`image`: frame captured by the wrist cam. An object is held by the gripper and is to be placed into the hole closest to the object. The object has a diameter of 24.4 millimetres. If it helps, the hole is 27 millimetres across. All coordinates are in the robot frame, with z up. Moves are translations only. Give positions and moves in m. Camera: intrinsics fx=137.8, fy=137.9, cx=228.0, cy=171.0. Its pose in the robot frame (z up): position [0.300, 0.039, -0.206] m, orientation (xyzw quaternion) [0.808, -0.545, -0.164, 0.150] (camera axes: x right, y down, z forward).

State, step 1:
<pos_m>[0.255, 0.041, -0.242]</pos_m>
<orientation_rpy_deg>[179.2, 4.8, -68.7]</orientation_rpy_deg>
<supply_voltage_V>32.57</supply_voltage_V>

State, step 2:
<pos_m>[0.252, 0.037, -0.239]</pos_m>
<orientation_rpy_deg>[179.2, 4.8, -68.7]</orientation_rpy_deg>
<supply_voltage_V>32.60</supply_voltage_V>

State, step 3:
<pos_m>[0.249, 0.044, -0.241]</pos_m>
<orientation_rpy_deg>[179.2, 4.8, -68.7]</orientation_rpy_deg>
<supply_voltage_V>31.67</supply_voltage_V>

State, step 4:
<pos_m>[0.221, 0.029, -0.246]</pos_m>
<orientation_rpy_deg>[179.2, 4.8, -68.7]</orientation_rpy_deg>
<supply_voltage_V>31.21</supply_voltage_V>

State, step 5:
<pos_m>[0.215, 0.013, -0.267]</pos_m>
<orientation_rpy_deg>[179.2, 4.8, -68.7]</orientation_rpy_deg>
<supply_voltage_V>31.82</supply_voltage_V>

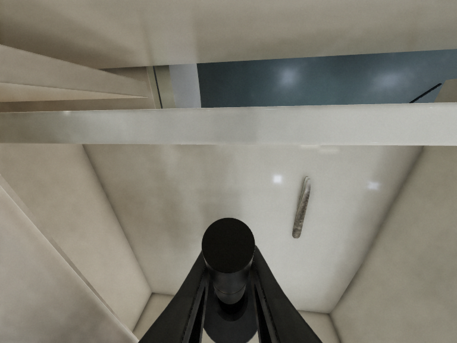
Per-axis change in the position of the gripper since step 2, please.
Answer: [-0.037, -0.024, -0.028]
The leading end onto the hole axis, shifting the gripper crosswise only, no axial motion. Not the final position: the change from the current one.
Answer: [-0.002, -0.002, 0.007]
